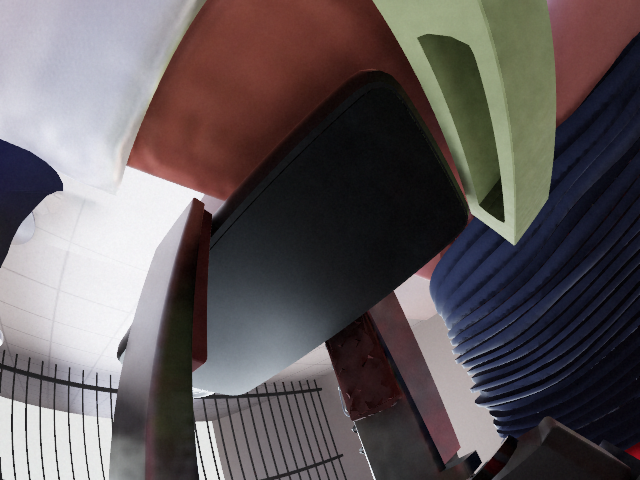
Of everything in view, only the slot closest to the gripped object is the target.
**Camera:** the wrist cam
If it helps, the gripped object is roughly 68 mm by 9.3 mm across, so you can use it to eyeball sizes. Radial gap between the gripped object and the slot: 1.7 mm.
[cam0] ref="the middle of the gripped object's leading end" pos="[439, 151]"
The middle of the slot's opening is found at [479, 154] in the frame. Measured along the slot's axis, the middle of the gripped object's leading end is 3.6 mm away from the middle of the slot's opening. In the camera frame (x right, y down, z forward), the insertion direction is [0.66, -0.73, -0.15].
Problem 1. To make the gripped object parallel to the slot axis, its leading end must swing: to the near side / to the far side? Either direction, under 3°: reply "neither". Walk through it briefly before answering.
Leading end at [439, 151]
50 mm back along its center line: [316, 261]
If it were straight, that would be at [325, 277]
The difference has a component of 3.6 px to the far side
At about 0.8 px/mm, that's 3.6 / 0.8 = 4.5 mm
Its tail end leans asin(4.5 / 50) = 5° that way, so its leading end points to the near side
=> far side

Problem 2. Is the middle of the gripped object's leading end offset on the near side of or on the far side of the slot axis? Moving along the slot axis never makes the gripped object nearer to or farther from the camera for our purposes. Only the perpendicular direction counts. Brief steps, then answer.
Leading end at [439, 151], slot at [479, 154]
Gap along the axis ≈ 3.6 mm
Pushed straight in, it lands at [446, 143]
Its miss has a component of 14.5 px to the far side
Scale that way ≈ 1.42 px/mm
Offset = 14.5 / 1.42 = 10.2 mm
=> far side

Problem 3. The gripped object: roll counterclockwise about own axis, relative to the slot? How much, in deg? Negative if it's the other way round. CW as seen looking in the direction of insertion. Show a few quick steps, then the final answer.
Across its leading end, its midline runs from [386, 69] to [467, 208]
Matched to the slot, that would run from [397, 73] to [459, 200]
So it's rolled about 9° counterclockwise
=> 9

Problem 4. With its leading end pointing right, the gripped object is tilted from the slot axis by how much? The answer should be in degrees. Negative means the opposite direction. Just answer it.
7
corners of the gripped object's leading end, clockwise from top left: [379, 68], [394, 71], [473, 213], [461, 202]
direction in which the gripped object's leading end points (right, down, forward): [0.72, -0.65, -0.26]
